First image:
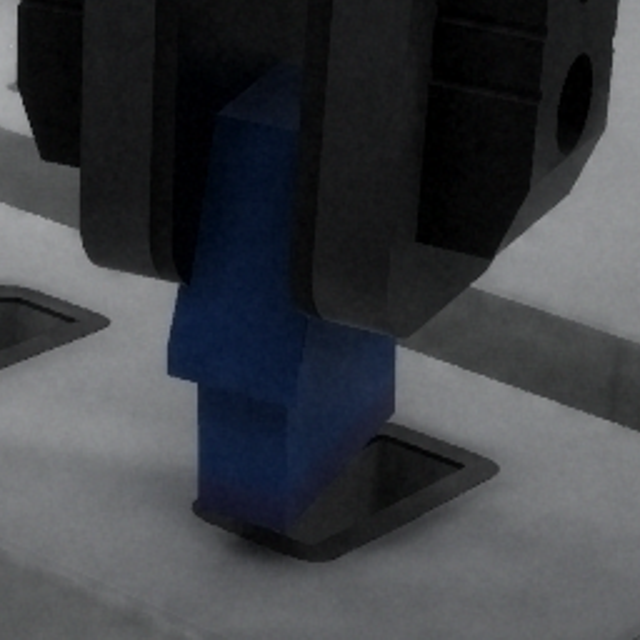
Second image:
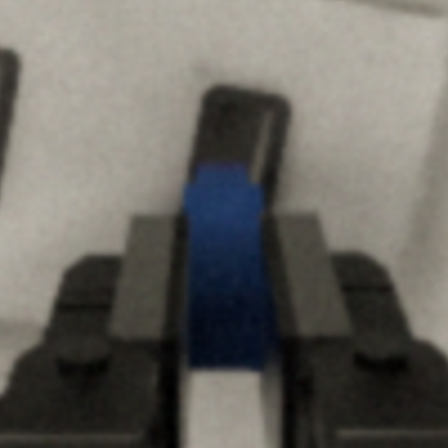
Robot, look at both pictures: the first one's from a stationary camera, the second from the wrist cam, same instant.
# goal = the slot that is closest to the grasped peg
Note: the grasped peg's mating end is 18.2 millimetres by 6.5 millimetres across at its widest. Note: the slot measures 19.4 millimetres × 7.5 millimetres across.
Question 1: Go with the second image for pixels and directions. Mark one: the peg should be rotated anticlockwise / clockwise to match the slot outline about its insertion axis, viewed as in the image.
clockwise
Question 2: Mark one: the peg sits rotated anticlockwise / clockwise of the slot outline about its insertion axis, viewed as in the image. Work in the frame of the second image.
anticlockwise
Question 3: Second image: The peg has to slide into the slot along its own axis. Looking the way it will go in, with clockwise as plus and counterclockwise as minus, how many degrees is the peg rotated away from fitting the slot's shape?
-11°
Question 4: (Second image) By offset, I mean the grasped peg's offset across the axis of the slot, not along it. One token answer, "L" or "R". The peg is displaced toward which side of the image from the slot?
L
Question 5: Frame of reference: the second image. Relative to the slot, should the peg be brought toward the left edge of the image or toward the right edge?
It should be brought toward the right edge.
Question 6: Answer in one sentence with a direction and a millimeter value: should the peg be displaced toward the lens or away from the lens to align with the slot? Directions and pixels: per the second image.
It should be displaced 5.3 mm toward the lens.
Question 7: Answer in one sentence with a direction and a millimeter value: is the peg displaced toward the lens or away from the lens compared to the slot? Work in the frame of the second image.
It is displaced 5.3 mm away from the lens.
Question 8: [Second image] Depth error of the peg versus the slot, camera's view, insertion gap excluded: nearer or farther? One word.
farther
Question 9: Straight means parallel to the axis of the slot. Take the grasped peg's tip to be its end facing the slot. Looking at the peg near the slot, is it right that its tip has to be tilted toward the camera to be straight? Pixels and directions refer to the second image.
No
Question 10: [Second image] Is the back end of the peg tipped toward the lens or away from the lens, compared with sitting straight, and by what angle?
Away from the lens, 7°
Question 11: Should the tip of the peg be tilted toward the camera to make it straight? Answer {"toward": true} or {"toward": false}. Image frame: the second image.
{"toward": false}
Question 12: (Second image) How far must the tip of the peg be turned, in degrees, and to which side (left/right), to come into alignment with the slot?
3 degrees, left
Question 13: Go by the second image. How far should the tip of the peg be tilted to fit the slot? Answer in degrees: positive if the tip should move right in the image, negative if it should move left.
-3°
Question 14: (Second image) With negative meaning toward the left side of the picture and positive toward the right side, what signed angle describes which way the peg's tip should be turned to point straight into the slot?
-3°
